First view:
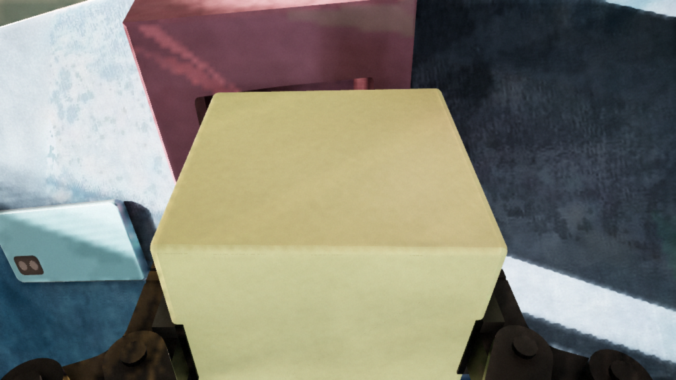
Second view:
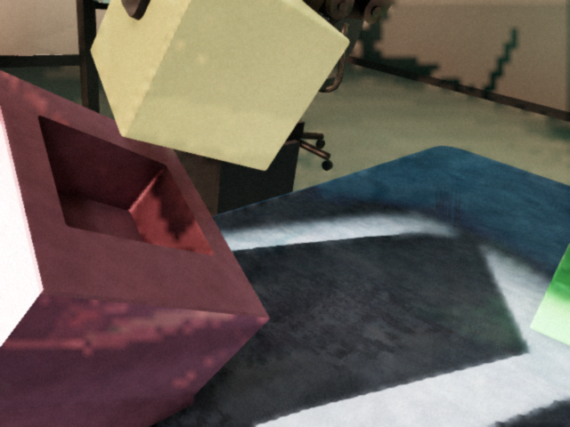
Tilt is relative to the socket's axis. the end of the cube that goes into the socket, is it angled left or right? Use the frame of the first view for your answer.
right
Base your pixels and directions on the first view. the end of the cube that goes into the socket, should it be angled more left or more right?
left
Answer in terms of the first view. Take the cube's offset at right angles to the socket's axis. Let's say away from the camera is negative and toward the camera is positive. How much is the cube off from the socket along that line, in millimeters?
+15 mm
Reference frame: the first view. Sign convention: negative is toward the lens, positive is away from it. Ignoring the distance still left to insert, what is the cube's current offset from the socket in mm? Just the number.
-15
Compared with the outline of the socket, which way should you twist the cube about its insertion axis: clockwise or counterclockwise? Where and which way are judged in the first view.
Twist it counterclockwise.
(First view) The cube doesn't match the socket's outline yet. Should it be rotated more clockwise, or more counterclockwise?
It should be rotated more counterclockwise.
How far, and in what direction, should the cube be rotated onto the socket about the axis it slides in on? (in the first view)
3 degrees counterclockwise
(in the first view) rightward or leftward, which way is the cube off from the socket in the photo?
rightward
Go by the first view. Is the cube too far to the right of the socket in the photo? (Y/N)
Y
